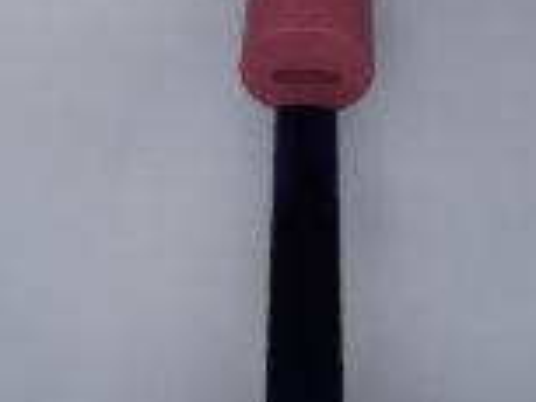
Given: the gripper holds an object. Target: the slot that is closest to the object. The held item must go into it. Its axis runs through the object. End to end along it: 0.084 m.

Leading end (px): (306, 108)
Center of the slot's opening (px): (306, 76)
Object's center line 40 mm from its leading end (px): (306, 335)
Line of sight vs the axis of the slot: 50 degrees
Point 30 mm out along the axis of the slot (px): (299, 233)
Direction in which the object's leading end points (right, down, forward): [0.02, -0.81, 0.58]
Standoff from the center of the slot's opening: 4.6 mm
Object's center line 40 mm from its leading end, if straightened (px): (297, 336)
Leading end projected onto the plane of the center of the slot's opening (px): (307, 87)
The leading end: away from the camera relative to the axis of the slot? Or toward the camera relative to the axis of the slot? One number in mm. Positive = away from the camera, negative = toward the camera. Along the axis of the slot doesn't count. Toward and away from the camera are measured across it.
2.8
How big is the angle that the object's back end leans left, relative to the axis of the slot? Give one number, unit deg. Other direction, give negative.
-2
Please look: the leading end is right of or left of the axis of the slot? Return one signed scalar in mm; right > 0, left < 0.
0.2
